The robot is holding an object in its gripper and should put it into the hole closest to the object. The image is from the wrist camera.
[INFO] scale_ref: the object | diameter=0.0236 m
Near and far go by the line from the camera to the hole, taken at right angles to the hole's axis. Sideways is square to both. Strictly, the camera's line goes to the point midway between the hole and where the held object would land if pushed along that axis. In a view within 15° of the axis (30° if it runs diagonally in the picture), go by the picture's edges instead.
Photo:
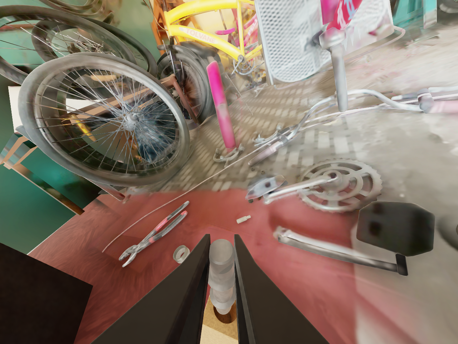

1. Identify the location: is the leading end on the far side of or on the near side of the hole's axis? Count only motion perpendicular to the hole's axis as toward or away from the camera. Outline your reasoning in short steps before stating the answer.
Leading end at (223, 304), hole at (226, 306)
Gap along the axis ≈ 5.7 mm
Pushed straight in, it lands at (222, 306)
Its miss has a component of 2.8 px to the near side
Scale that way ≈ 1.11 px/mm
Offset = 2.8 / 1.11 = 2.5 mm
Answer: Near side

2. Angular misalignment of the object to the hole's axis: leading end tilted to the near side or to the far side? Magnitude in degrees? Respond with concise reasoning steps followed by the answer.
Leading end at (223, 304)
50 mm back along its center line: (222, 284)
If it were straight, that would be at (235, 278)
The difference has a component of 11.9 px to the near side
At about 1.21 px/mm, that's 11.9 / 1.21 = 9.8 mm
Its back end leans asin(9.8 / 50) = 11° that way, so its leading end points to the far side
Answer: 11° to the far side

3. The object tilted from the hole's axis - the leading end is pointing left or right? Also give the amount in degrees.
8° right
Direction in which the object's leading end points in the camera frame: [-0.01, 0.81, 0.59]
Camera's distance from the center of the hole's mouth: 21.5 cm
